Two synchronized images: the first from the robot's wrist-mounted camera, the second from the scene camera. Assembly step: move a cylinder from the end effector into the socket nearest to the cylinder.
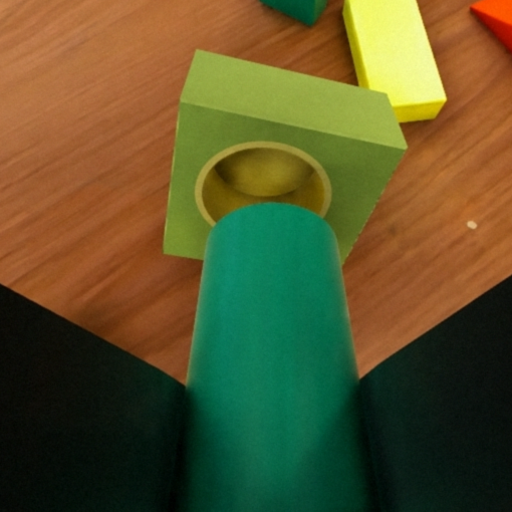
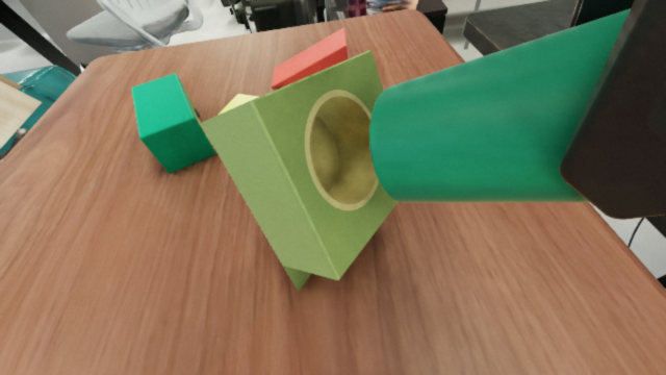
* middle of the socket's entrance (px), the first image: (263, 198)
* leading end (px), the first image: (271, 247)
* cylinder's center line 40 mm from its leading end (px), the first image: (272, 439)
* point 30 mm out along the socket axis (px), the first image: (259, 299)
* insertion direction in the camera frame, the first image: [0.01, -0.66, 0.75]
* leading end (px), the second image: (400, 145)
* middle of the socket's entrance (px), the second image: (349, 151)
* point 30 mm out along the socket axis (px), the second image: (457, 135)
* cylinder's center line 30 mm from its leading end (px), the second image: (544, 125)
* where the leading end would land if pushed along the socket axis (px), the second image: (356, 151)
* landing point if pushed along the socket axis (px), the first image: (272, 204)
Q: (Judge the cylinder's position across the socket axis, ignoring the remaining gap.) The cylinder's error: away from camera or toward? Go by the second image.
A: Away from the camera.
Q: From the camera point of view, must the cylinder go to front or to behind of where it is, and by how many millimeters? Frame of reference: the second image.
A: To front, 3.1 mm
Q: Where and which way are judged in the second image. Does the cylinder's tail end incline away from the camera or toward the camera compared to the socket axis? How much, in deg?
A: away, 1 degree
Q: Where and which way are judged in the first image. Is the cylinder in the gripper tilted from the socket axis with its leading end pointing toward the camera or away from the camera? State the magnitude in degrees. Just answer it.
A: toward, 1 degree
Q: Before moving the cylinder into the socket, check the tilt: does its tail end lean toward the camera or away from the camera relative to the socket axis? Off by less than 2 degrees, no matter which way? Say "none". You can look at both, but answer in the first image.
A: none
